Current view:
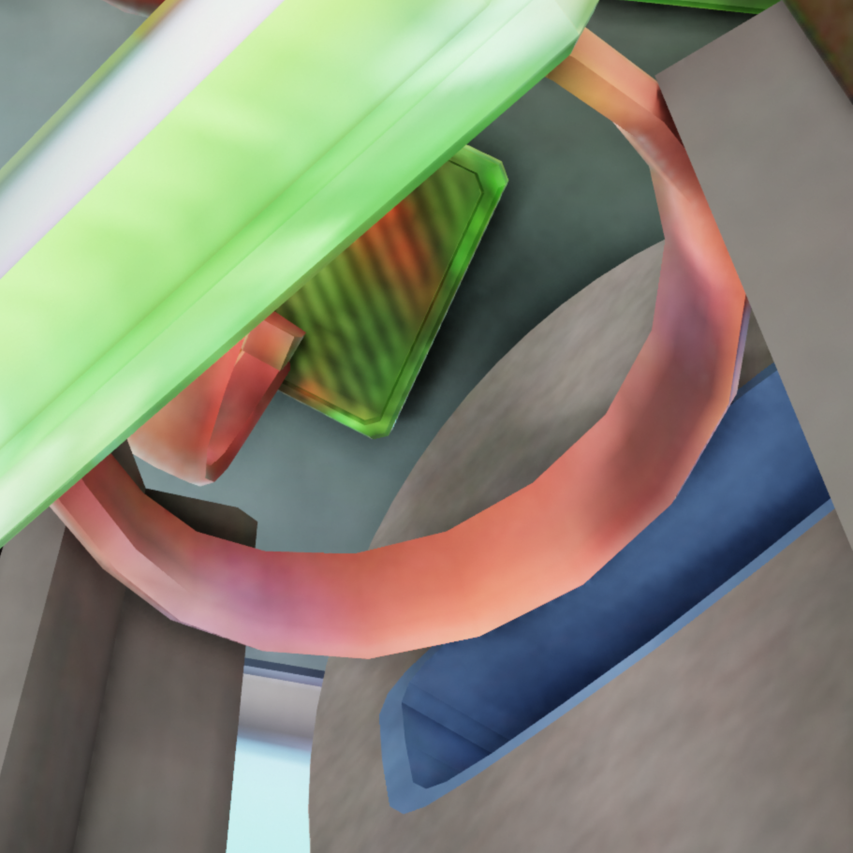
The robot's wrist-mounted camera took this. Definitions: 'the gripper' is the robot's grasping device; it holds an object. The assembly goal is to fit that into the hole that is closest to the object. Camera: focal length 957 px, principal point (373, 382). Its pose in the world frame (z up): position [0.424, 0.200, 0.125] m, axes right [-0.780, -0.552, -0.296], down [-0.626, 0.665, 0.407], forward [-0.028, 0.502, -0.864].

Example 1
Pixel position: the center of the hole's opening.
(620, 571)
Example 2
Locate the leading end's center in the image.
(570, 539)
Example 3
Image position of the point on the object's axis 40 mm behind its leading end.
(205, 194)
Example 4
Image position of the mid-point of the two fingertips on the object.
(411, 319)
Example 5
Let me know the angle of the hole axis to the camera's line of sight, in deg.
48.5°
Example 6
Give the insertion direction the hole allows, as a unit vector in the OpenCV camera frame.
[0.74, 0.54, 0.40]
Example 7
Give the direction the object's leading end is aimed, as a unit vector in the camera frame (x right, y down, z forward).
[0.65, 0.60, 0.46]
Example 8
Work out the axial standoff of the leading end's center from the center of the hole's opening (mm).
6.7 mm
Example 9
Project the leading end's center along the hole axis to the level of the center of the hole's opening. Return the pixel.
(622, 578)
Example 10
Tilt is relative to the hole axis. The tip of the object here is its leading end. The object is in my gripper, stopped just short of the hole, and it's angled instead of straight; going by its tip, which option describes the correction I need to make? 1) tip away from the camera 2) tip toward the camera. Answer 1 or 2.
2
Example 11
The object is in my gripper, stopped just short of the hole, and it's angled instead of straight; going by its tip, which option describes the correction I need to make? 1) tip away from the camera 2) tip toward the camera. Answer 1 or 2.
2
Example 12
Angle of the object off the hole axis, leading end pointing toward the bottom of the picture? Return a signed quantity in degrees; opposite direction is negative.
5.5
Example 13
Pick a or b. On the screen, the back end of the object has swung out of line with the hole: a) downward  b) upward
b
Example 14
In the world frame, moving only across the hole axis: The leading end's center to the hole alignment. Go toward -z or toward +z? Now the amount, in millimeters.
-z, 0.7 mm
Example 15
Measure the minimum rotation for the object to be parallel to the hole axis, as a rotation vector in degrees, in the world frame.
[-2, 1, 7]
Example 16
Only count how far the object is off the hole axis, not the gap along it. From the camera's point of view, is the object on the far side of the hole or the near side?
The near side
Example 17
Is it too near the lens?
Yes
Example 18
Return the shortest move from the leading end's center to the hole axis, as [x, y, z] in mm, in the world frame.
[0.3, 0.1, -0.7]
